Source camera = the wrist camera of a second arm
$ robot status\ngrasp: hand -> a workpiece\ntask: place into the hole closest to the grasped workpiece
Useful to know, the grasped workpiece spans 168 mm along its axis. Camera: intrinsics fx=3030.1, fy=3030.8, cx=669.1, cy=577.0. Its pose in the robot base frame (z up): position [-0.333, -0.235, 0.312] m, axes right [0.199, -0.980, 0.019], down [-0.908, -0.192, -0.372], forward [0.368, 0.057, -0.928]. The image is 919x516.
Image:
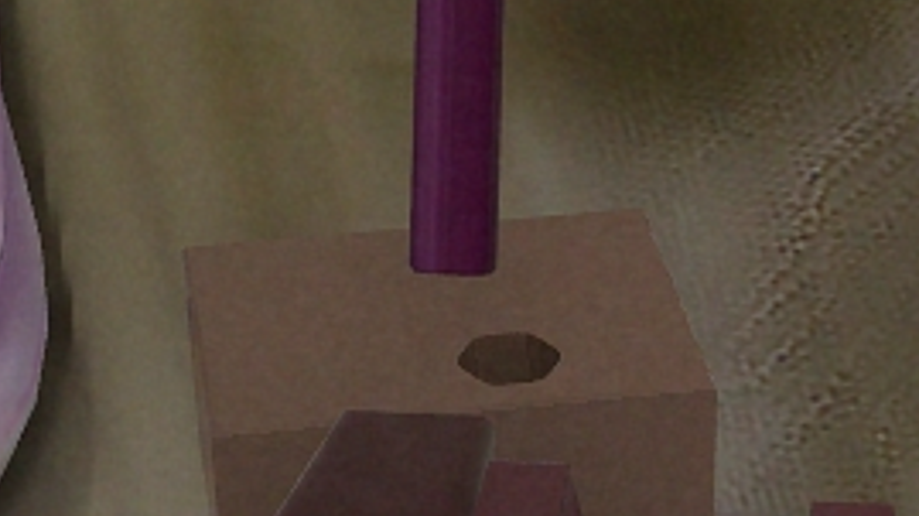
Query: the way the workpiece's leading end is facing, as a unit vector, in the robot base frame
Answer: [-0.84, -0.14, -0.52]
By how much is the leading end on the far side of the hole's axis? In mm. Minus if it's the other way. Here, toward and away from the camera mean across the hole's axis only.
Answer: -7
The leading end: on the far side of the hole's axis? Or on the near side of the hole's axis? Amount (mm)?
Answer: 7 mm to the near side
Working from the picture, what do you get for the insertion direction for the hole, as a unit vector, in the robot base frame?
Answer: [-0.53, -0.11, -0.84]
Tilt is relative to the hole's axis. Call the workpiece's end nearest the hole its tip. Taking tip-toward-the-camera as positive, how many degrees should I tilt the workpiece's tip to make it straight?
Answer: -26 degrees
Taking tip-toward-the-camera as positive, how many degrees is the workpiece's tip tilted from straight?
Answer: 26 degrees
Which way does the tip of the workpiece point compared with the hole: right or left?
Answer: Left
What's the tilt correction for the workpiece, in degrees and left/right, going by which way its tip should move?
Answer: 3° right
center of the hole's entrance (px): (509, 358)
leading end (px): (453, 272)
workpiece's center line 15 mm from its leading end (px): (457, 110)
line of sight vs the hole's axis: 59°
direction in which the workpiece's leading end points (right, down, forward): [-0.04, 0.99, 0.16]
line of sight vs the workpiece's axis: 86°
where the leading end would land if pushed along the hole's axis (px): (457, 397)
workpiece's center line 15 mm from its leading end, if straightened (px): (448, 127)
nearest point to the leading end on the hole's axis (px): (506, 235)
